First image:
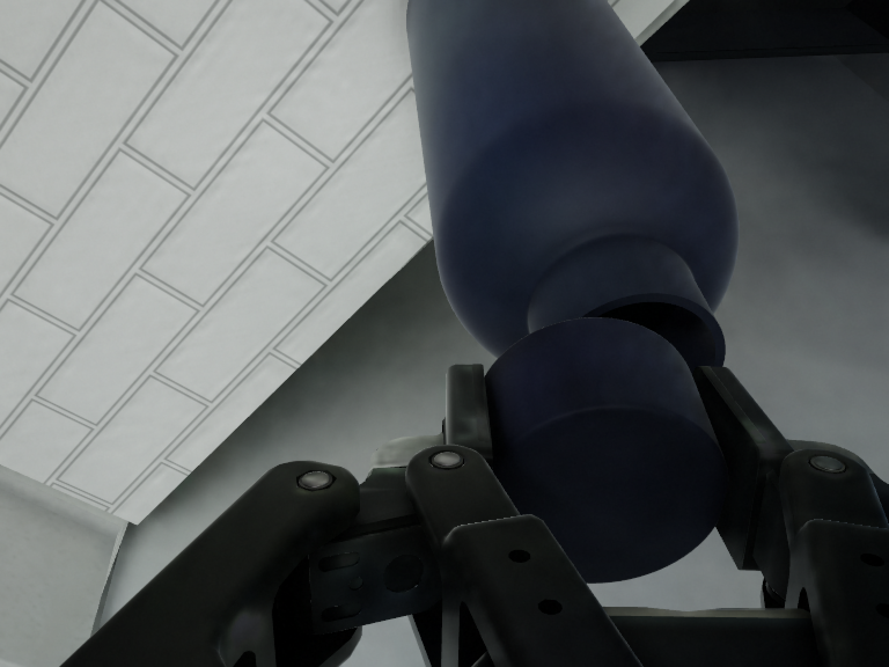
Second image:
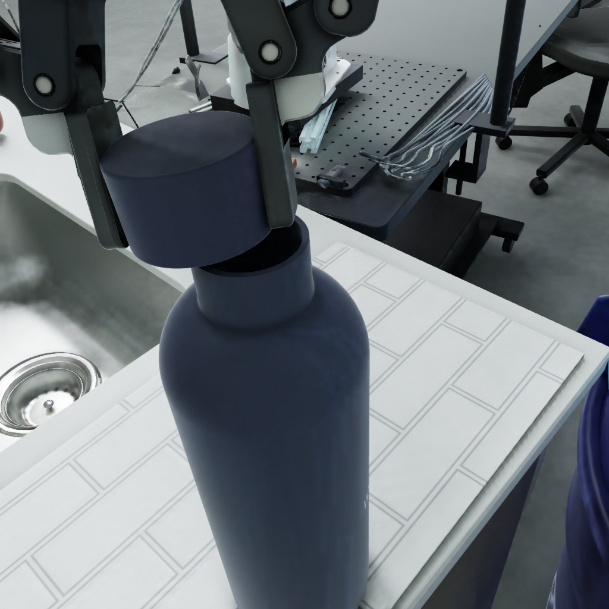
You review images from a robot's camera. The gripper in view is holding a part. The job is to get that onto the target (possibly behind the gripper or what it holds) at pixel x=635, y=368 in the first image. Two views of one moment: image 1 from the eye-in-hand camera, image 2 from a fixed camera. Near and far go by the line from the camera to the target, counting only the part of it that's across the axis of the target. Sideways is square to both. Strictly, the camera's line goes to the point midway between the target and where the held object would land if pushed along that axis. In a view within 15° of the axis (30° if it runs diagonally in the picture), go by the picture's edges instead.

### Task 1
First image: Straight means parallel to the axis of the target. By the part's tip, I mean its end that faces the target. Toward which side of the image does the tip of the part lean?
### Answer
Right
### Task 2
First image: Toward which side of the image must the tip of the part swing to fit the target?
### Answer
Left
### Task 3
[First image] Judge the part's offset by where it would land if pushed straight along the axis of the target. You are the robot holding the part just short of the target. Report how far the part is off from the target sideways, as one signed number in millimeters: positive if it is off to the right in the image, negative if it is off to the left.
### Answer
-11.9 mm
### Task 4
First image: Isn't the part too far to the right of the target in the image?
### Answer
No
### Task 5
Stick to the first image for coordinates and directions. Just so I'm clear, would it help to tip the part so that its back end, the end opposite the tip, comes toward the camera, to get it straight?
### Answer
No
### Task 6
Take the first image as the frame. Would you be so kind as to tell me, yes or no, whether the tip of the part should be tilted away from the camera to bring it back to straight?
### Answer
No
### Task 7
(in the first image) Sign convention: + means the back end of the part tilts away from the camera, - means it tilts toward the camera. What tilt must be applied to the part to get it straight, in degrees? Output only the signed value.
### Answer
+5
